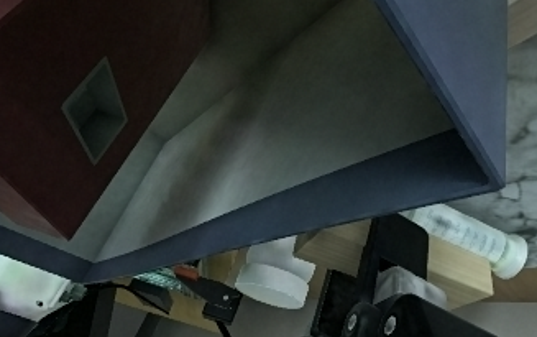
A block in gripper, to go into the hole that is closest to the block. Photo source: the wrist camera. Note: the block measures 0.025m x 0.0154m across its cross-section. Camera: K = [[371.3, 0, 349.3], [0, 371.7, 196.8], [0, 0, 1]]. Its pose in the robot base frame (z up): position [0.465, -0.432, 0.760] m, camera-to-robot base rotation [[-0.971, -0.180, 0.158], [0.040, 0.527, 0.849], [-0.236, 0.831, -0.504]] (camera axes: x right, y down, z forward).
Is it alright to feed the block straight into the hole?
Not yet. Tilt the block's rear end 12 degrees to the near side, pivoting on its leading end. Roll it 8 degrees counterclockwise, as seen from its rear end. Move the block 0.010 m toward the top of the picture and 0.002 m to the far side. Then push it straight in.
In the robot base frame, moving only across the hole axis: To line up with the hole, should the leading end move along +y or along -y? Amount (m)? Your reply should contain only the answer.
-y, 0.002 m
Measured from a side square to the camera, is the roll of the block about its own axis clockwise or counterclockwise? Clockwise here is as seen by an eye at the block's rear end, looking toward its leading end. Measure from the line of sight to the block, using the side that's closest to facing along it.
Clockwise
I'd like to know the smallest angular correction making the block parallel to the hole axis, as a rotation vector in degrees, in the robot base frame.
[1, 4, 11]
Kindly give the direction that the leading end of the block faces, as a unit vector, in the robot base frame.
[0.84, -0.53, 0.07]
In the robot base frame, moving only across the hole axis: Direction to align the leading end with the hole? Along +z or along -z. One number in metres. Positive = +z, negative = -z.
-0.009
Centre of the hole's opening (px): (99, 114)
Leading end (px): (309, 224)
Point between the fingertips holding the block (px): (378, 238)
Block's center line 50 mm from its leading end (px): (423, 268)
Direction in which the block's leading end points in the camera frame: [-0.86, -0.37, -0.36]
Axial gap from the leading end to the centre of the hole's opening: 0.075 m
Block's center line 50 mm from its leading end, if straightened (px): (438, 271)
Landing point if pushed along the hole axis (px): (84, 141)
